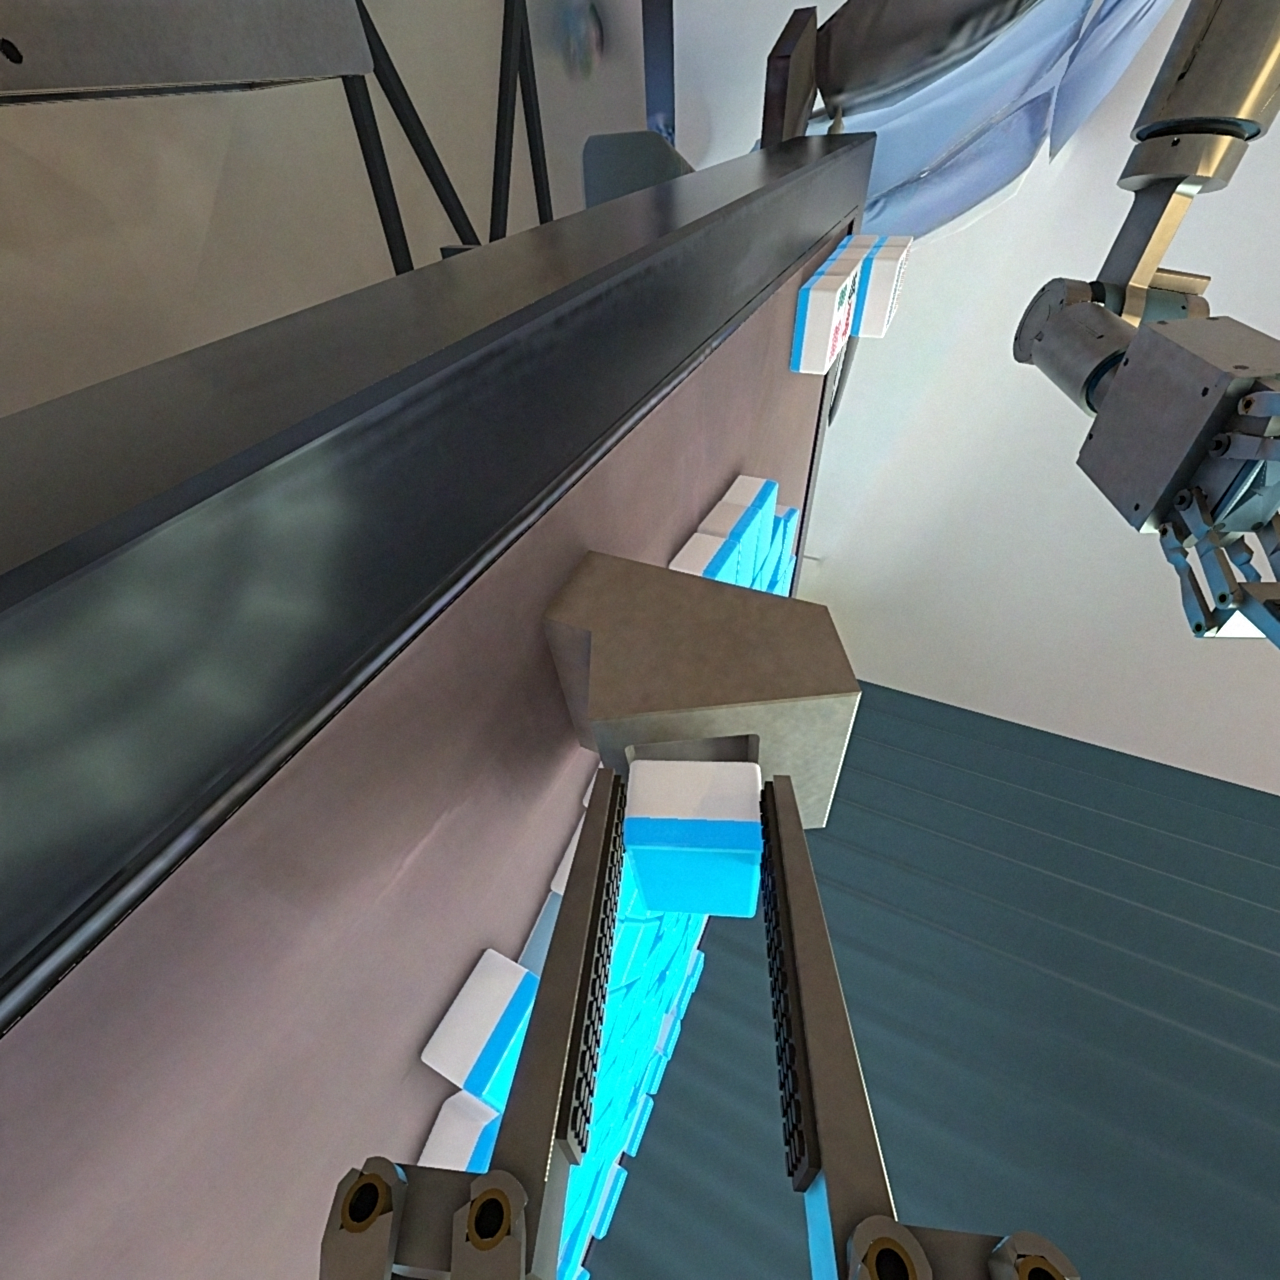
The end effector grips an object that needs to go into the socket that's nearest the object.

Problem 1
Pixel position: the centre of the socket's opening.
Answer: (695, 786)
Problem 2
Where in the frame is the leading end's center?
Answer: (696, 803)
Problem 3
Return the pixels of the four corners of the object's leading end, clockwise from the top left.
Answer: (629, 758), (760, 761), (752, 841), (646, 837)
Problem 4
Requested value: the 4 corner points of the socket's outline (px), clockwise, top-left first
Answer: (623, 745), (760, 733), (754, 820), (645, 829)
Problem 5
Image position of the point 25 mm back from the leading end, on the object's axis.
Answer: (695, 885)
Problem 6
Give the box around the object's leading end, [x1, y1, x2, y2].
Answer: [629, 758, 760, 841]
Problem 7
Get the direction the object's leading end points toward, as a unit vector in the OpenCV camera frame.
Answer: [0.09, -0.72, 0.69]
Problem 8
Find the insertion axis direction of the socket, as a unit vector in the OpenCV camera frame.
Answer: [-0.03, -0.71, 0.70]
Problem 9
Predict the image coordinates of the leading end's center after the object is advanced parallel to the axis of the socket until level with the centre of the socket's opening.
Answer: (695, 795)
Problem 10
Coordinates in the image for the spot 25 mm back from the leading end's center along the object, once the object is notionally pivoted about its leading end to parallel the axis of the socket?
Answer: (705, 885)
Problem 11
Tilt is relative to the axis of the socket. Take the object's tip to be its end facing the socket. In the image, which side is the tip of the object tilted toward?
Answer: Right
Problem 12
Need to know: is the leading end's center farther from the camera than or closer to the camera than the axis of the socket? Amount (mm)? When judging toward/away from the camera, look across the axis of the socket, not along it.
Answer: farther, 5.7 mm
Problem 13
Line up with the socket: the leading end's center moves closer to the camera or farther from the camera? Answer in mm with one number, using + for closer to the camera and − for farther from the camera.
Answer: 5.7
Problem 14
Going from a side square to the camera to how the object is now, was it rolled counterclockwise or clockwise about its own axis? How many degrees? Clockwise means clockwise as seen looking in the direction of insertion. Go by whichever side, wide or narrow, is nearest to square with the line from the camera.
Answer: counterclockwise, 2°
